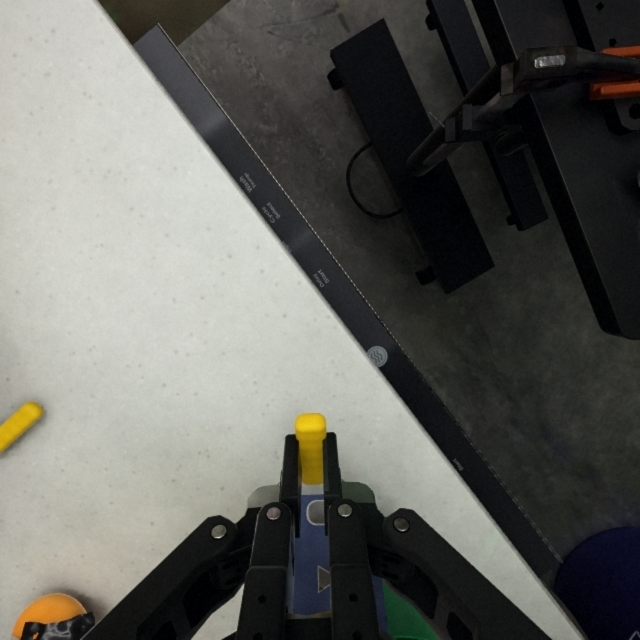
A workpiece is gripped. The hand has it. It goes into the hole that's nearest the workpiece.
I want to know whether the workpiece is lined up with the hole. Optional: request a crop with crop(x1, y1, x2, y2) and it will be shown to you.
crop(170, 390, 380, 600)
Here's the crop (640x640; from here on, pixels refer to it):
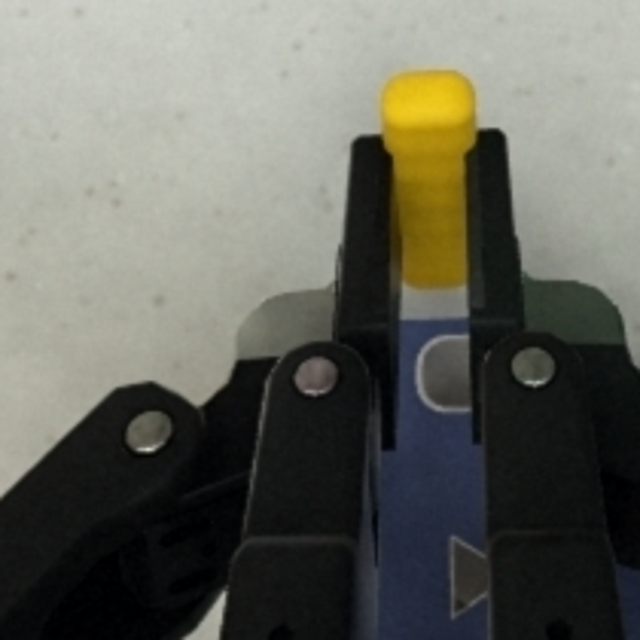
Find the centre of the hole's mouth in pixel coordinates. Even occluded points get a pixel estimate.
x=466, y=372
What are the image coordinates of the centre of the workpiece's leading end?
x=437, y=270
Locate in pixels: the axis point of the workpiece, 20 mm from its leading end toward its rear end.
x=433, y=196
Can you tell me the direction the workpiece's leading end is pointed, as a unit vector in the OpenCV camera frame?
[0.02, 0.81, 0.58]
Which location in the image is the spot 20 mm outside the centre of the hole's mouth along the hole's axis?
x=465, y=317
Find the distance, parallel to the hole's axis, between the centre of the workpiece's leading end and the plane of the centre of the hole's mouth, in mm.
43.0 mm
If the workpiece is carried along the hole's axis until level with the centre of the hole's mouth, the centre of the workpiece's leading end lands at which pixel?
x=442, y=395
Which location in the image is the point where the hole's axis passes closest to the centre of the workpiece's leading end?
x=464, y=246
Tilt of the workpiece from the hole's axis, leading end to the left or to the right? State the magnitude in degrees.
0°
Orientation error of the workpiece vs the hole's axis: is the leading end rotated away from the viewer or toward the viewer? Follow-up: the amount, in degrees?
2° toward
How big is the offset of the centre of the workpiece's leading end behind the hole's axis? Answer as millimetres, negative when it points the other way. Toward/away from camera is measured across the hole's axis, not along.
-4.0
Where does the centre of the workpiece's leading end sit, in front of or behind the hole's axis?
In front
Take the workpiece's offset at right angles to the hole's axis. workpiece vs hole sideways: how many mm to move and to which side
4.6 mm, right
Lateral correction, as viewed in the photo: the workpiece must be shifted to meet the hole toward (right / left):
Right
